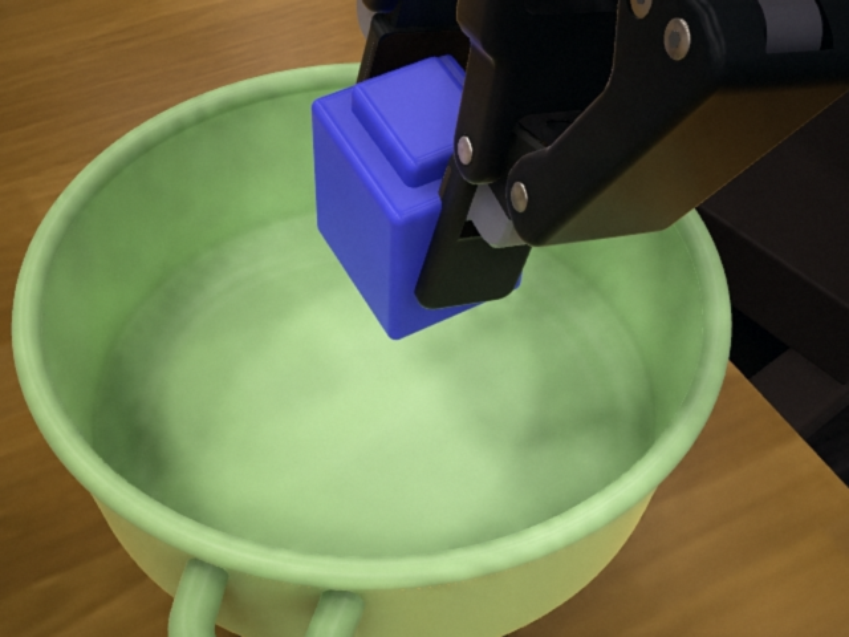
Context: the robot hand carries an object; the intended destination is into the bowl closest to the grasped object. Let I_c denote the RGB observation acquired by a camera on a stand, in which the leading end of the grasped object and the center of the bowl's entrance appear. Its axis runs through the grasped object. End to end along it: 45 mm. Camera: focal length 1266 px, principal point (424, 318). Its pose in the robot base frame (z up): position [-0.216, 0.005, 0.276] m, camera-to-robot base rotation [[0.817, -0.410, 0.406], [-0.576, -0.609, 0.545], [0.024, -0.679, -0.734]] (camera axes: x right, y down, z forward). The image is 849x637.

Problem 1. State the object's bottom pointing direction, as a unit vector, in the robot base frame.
[0.06, 0.10, -0.99]
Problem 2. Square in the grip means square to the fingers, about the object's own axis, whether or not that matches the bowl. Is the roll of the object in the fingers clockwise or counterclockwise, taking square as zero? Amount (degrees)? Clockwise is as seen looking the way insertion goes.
7° counterclockwise
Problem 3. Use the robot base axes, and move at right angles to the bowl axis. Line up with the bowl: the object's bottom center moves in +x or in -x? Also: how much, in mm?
7.1 mm -x
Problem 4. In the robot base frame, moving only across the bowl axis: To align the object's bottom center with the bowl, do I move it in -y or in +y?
+y
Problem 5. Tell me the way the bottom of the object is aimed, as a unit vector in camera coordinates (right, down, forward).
[-0.04, 0.59, 0.81]
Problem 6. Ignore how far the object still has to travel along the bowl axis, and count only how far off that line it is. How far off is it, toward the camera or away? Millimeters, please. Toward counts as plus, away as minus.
+1.0 mm
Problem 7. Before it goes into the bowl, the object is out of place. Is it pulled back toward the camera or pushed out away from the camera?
Pulled back
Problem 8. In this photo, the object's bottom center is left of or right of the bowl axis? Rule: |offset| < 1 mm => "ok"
right
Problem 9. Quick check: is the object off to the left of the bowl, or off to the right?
It's off to the right.
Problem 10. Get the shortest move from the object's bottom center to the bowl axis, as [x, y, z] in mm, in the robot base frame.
[-7.1, 6.1, 0.0]
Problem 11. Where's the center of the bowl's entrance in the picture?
(374, 269)
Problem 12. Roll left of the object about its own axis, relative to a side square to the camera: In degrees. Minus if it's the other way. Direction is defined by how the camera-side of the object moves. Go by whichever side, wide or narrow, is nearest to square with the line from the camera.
-31
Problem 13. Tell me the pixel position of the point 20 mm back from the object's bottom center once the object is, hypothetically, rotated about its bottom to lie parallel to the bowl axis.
(419, 189)
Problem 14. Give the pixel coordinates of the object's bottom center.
(417, 258)
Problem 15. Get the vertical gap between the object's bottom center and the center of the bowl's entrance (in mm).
4.4
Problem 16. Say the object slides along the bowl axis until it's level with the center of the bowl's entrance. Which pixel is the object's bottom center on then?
(417, 272)
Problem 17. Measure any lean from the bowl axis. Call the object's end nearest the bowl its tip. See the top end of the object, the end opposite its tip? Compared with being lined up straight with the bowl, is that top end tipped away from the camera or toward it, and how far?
Toward the camera, 7 degrees.
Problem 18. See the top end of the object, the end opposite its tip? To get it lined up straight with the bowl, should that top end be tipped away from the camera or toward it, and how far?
Away from the camera, 7 degrees.
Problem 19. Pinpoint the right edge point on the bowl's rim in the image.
(705, 273)
